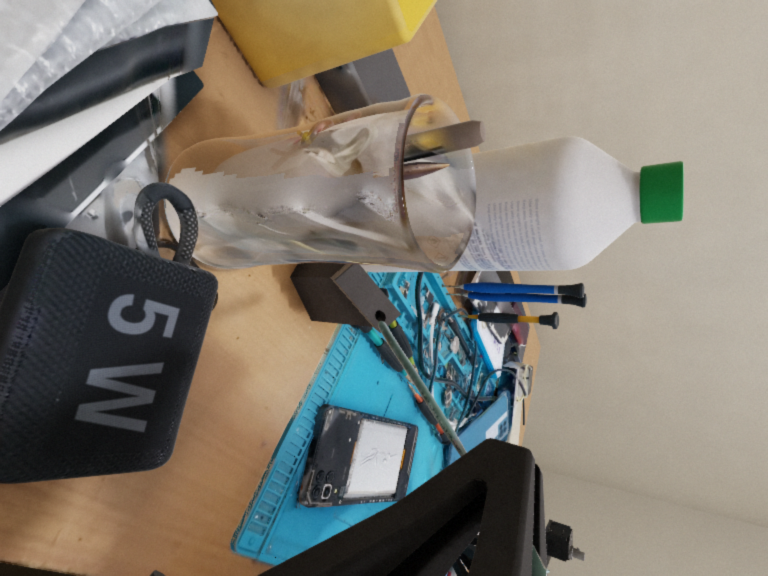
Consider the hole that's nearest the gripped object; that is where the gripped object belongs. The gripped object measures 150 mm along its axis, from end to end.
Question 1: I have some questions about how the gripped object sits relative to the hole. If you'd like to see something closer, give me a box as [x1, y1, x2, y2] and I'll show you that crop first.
[320, 270, 420, 370]
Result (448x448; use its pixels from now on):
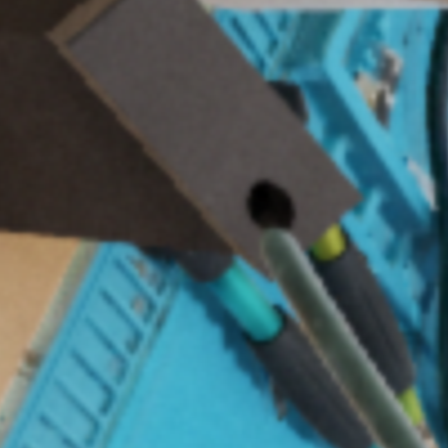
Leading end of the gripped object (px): [274, 242]
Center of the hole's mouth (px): [270, 207]
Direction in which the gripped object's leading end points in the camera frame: [-0.25, -0.32, 0.91]
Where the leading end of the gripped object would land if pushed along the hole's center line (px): [226, 208]
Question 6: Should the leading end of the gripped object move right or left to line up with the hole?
Right
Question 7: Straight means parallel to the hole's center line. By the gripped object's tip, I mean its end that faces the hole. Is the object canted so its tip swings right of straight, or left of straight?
Left
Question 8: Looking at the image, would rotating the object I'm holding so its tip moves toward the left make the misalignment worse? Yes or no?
Yes
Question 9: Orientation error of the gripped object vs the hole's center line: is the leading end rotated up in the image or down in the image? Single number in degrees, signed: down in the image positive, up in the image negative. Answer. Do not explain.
-14
